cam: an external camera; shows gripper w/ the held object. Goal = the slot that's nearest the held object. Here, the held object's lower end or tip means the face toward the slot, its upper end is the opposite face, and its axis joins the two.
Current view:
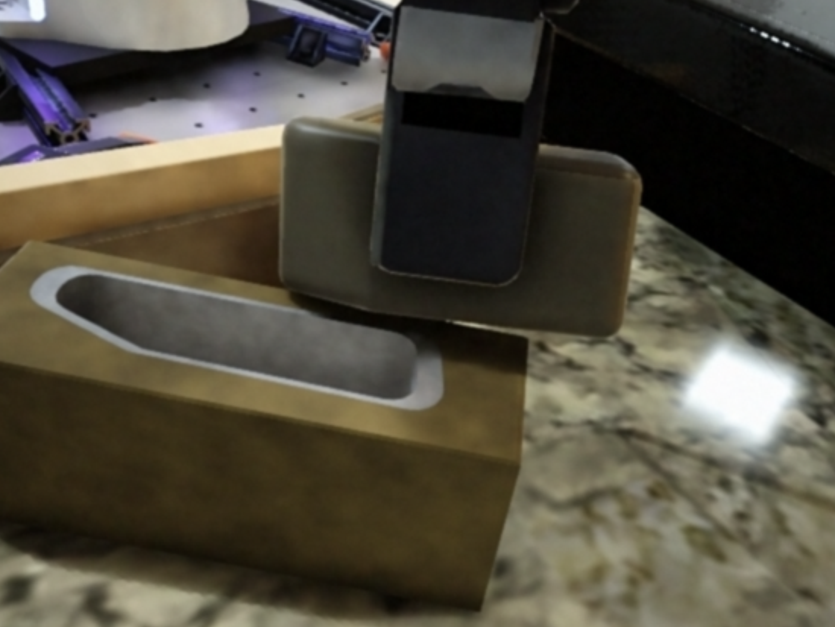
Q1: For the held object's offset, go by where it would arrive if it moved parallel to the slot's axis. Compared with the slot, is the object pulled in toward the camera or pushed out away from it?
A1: Pushed out

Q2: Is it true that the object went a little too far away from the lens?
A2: Yes

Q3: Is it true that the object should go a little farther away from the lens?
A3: No

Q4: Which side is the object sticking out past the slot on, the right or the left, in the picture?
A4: right

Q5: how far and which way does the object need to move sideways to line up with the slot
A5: 31.4 mm left

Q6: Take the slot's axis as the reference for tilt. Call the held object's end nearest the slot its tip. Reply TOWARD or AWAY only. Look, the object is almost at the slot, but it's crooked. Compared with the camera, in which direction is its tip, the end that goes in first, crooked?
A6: TOWARD

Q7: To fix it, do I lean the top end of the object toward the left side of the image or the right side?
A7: Right side

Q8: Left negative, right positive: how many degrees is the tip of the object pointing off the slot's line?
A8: 3°

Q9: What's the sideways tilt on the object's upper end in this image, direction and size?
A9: Left, 3°
